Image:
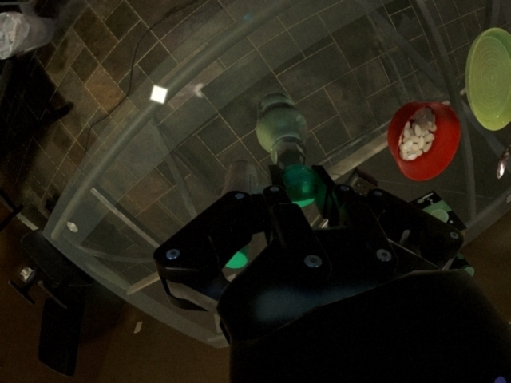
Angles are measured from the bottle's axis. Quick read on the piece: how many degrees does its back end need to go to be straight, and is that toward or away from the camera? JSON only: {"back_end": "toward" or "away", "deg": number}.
{"back_end": "toward", "deg": 15}

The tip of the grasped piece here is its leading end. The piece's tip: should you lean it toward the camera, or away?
away

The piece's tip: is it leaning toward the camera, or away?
toward

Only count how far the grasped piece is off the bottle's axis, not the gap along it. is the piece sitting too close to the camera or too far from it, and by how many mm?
too far from the camera, 9.9 mm

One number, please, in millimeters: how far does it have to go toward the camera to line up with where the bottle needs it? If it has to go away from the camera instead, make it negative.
+9.9 mm
